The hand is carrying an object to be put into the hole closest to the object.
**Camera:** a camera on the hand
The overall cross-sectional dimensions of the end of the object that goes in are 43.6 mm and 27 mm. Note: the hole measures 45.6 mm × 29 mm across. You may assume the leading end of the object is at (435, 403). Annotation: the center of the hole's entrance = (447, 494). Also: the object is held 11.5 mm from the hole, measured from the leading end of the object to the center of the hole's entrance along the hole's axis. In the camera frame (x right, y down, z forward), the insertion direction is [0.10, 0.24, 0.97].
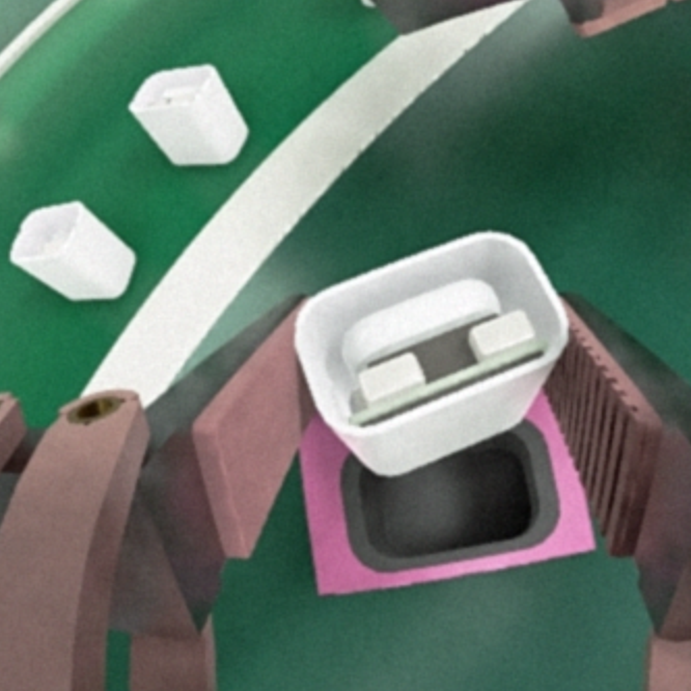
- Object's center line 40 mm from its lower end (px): (431, 338)
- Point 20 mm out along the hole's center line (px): (440, 485)
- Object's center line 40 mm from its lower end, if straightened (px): (411, 344)
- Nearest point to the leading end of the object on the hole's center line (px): (443, 489)
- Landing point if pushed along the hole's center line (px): (440, 415)

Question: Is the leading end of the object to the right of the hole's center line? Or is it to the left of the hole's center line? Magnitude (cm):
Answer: Left, 0.2 cm

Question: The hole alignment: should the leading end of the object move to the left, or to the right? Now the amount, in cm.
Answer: Right, 0.2 cm

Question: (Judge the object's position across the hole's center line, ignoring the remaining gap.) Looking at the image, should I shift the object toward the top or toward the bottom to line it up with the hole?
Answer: Shift it toward the bottom of the image.

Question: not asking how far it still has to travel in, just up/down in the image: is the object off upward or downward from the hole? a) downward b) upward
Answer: b

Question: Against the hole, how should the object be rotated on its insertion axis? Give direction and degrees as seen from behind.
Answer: Clockwise 13°

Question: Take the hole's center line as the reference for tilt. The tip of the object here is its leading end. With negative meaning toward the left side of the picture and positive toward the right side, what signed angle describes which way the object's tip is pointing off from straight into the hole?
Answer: -5°

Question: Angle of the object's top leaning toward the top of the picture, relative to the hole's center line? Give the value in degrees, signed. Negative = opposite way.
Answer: 1

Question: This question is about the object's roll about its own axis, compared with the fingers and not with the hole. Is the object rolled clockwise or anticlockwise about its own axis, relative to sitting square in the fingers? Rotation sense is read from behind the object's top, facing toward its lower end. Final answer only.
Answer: Anticlockwise
